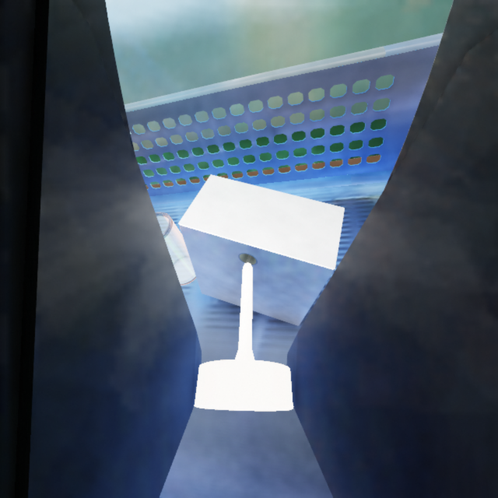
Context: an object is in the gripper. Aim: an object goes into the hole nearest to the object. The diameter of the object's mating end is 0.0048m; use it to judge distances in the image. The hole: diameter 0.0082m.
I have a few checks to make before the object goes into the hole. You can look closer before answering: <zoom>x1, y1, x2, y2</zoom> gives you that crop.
<zoom>180, 220, 290, 330</zoom>
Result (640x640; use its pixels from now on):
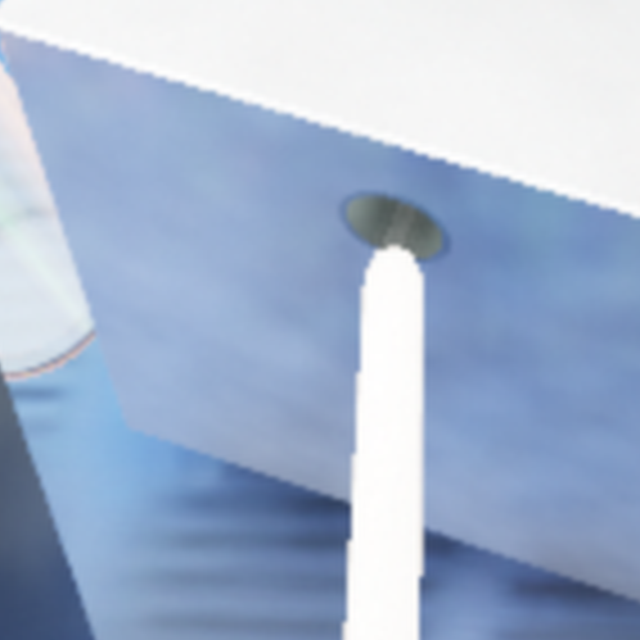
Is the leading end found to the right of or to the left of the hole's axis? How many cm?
Right, 0.1 cm
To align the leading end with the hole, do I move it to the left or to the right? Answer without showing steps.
Left
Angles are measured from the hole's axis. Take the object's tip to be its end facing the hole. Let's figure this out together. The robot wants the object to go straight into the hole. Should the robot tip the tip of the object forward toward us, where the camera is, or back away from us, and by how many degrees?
Forward toward us, 4 degrees.
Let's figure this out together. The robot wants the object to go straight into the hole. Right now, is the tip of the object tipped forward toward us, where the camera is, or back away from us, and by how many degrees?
Back away from us, 4 degrees.
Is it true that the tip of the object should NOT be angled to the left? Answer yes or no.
yes
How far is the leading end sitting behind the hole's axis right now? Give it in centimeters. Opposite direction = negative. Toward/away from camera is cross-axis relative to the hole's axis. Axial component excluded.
+0.3
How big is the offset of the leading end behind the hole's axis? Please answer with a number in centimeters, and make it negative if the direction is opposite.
+0.3
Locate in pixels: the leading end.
[394, 258]
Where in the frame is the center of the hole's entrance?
[394, 227]
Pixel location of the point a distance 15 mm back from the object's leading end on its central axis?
[388, 428]
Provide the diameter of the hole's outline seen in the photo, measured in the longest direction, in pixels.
103 px
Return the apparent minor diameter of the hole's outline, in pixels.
52 px
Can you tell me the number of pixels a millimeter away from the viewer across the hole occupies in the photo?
6.4
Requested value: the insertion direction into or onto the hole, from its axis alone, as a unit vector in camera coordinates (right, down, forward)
[0.32, -0.78, 0.54]
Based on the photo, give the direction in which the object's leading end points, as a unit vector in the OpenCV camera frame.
[0.02, -0.81, 0.58]
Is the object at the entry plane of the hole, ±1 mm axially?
Yes
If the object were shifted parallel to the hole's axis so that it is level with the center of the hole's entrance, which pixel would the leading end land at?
[396, 252]
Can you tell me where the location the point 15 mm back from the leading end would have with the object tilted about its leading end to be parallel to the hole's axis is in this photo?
[329, 420]
